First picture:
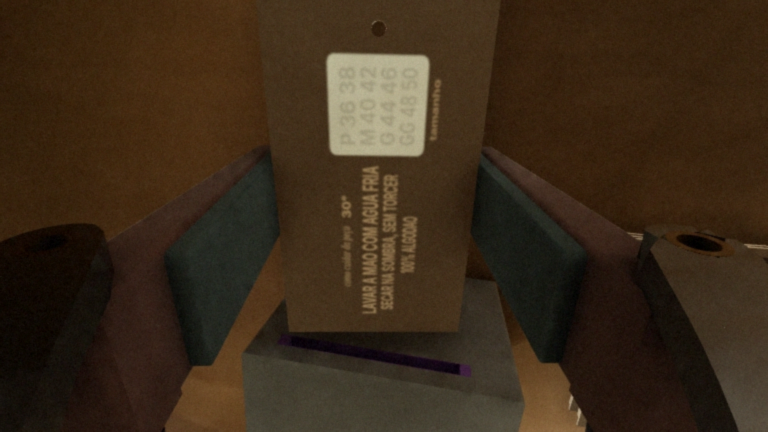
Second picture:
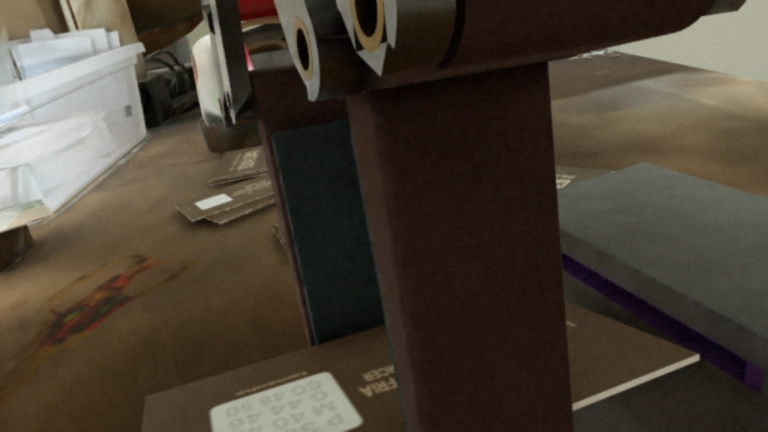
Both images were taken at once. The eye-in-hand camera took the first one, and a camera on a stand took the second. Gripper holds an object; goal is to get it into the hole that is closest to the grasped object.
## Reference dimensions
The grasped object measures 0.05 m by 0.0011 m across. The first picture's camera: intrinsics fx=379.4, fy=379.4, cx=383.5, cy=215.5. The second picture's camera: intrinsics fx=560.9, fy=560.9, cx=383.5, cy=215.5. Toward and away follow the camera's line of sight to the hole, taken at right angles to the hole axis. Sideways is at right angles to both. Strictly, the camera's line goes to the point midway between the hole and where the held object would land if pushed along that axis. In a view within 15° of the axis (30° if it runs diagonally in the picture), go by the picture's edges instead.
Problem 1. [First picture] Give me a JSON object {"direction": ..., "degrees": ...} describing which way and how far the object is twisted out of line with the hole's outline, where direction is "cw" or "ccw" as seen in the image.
{"direction": "ccw", "degrees": 11}

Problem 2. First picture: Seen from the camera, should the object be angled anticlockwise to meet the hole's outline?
No

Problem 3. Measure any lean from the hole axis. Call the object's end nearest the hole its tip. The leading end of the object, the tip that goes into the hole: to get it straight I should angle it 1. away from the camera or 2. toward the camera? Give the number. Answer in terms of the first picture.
2

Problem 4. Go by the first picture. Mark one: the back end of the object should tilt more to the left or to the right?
right

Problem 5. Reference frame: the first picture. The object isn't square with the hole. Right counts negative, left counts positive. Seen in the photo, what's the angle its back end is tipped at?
3°

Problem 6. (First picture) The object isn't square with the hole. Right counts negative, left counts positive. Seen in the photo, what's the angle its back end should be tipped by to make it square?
-3°
